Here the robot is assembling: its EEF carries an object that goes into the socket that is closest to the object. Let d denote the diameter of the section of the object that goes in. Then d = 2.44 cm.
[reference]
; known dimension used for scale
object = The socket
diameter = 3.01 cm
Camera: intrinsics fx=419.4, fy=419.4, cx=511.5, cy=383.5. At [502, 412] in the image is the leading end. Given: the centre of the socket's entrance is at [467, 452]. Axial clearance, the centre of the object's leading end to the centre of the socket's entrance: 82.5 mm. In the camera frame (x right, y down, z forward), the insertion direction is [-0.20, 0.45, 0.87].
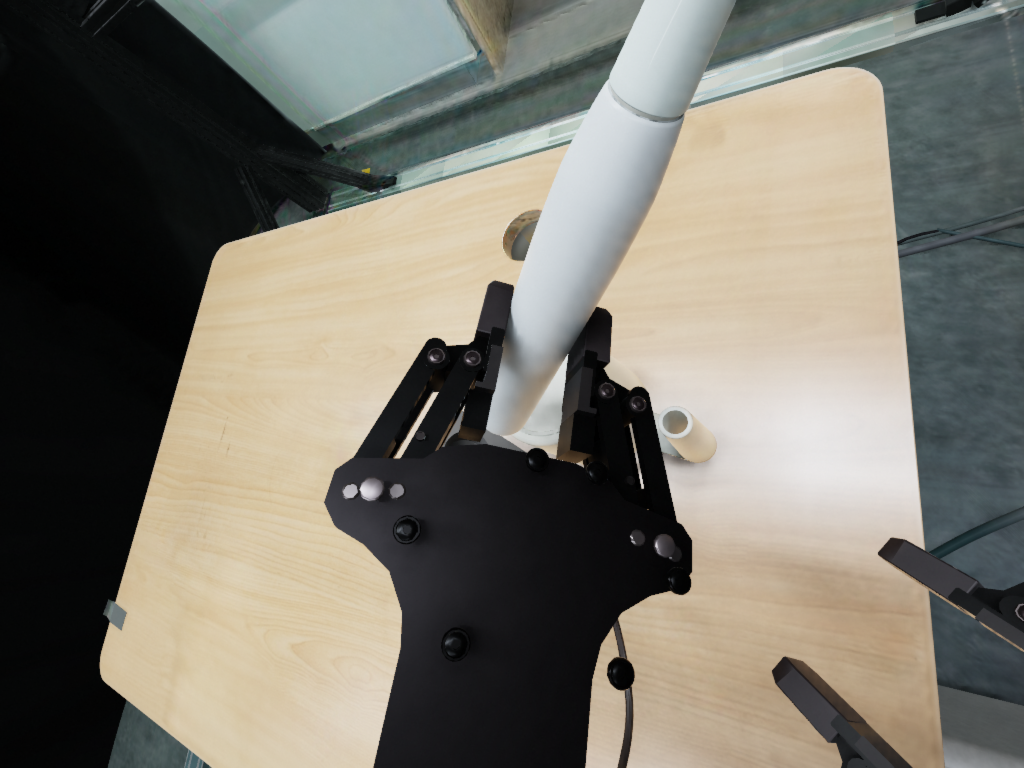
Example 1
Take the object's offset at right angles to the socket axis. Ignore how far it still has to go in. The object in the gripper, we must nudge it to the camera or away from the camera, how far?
Away from the camera, 3.4 mm.

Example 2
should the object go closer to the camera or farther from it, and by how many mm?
farther from the camera, 3.4 mm

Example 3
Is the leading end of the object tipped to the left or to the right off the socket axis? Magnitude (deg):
0°

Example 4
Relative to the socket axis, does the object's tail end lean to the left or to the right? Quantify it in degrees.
0°
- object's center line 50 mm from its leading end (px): [526, 359]
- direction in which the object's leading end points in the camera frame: [-0.20, 0.45, 0.87]
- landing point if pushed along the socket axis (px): [479, 462]
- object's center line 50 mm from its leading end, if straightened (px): [526, 360]
